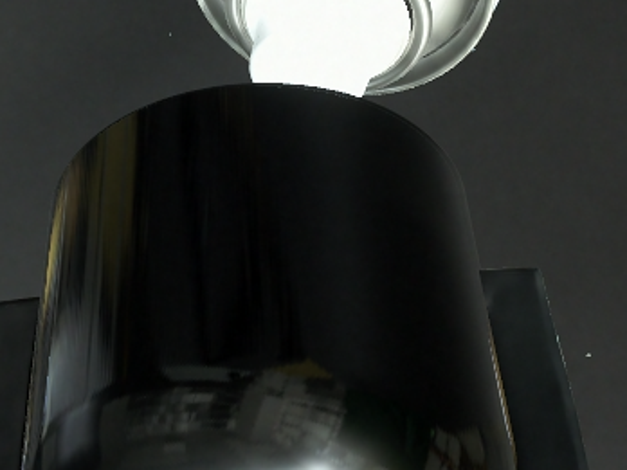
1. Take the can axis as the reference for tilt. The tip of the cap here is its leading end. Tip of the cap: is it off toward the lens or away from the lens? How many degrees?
Away from the lens, 4°

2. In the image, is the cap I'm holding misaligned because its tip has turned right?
No

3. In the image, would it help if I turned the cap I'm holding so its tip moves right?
Yes

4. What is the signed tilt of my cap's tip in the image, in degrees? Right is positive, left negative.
-16°
